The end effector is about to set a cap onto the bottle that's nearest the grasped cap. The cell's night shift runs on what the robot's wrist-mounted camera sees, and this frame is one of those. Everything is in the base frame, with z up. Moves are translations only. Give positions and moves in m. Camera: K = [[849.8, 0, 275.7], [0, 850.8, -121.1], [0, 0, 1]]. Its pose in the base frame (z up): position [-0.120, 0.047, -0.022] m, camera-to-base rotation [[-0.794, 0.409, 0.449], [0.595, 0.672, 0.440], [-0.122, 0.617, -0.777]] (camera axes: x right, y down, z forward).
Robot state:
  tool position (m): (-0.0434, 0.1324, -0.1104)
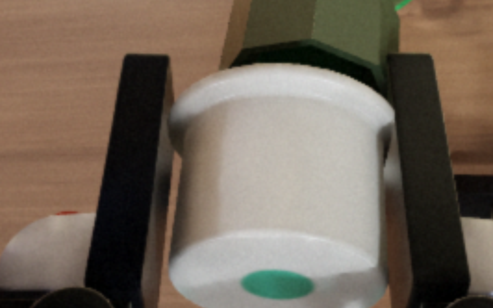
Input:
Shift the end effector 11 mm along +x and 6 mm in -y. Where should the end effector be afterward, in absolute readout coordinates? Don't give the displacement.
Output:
(-0.0324, 0.1264, -0.1104)

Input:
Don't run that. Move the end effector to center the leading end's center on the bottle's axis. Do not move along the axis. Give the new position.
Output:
(-0.0460, 0.1338, -0.1104)
